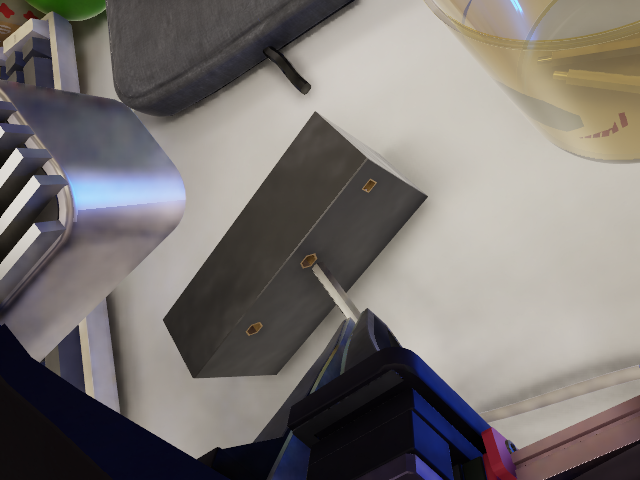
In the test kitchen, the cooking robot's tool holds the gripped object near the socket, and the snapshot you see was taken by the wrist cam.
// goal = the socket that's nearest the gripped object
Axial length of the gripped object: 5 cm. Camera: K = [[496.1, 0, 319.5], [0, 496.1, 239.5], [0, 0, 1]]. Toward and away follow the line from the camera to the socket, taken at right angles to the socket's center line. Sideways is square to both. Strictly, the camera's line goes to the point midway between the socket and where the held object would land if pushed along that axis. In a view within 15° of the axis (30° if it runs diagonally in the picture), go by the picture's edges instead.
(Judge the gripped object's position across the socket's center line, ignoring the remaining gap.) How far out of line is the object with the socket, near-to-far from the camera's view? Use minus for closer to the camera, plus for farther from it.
+2.8 mm

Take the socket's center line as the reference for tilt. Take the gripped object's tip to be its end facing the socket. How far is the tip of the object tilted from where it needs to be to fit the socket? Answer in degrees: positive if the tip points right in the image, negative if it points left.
+3°

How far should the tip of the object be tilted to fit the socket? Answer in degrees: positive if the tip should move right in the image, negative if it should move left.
-3°

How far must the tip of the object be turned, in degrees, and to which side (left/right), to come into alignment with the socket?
3 degrees, left

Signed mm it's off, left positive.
-1.2 mm

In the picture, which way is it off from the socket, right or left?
right
